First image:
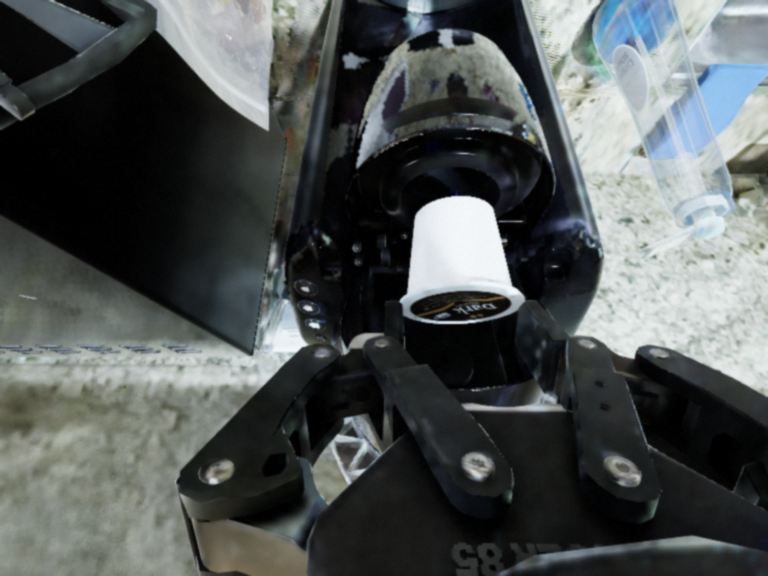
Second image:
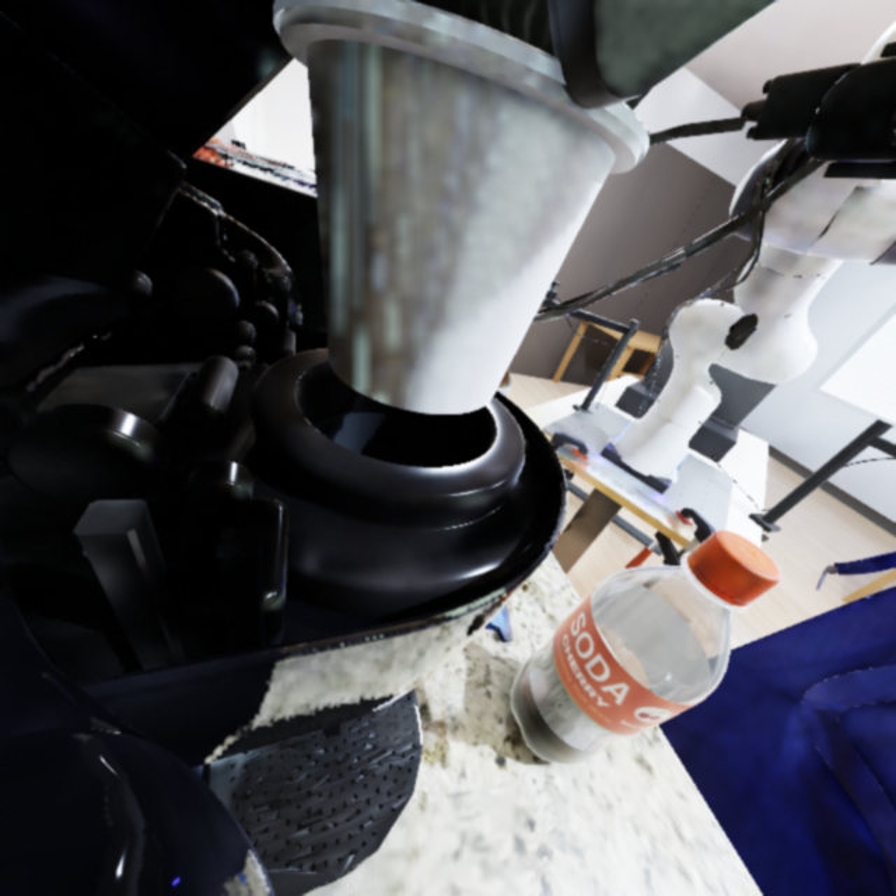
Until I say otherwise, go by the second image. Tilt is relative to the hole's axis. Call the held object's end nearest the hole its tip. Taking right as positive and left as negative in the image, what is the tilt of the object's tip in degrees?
2.2°
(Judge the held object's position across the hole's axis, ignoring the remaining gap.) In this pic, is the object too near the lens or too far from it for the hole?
Too near
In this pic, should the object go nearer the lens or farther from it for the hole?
Farther
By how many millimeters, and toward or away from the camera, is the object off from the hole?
2.0 mm toward the camera.
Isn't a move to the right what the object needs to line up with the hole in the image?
No
